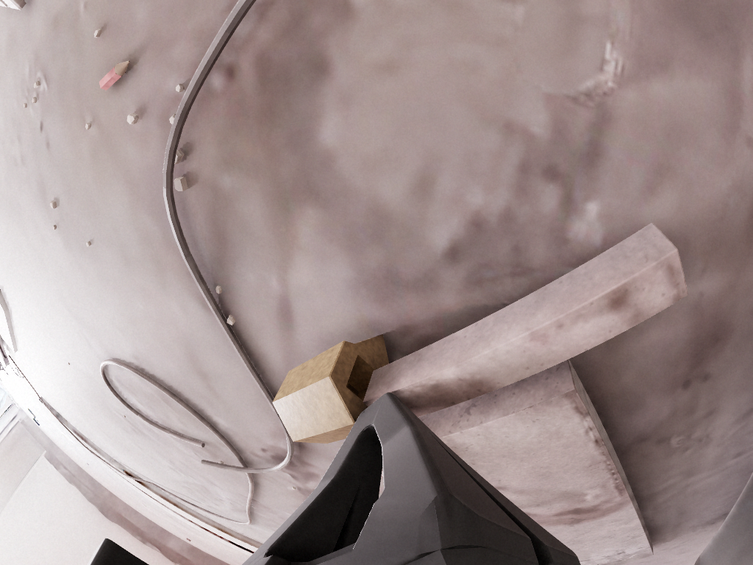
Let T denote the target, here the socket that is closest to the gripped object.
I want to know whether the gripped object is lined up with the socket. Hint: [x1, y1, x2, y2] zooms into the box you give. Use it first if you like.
[330, 270, 540, 480]
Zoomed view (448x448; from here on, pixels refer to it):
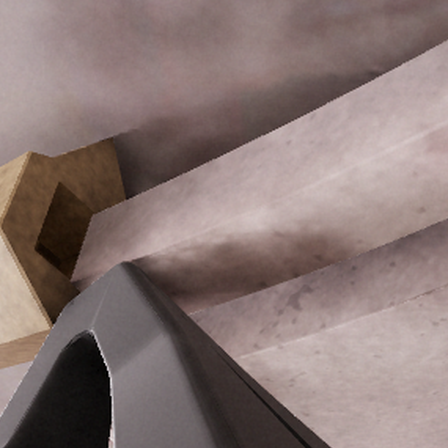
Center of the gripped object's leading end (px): [111, 273]
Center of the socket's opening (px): [80, 242]
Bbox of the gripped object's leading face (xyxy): [68, 214, 148, 333]
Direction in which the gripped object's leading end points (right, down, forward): [-0.71, 0.47, 0.53]
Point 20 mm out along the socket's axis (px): [169, 203]
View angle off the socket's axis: 50°
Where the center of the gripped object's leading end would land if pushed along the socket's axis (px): [105, 275]
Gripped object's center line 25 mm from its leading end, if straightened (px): [228, 226]
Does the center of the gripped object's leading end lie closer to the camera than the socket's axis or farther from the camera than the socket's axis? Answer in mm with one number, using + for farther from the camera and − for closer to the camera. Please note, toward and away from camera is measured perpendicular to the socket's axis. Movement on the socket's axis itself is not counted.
+3.0
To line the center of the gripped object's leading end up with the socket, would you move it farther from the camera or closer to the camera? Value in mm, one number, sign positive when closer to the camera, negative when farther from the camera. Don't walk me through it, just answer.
+3.0
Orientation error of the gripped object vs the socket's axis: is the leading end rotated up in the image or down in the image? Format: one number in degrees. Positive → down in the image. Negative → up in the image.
-1
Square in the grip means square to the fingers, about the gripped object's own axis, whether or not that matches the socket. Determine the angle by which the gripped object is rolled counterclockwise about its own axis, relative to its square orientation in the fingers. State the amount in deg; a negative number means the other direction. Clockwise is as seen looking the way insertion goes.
+1
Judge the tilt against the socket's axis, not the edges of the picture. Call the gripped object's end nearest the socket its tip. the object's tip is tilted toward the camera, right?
no
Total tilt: 2°
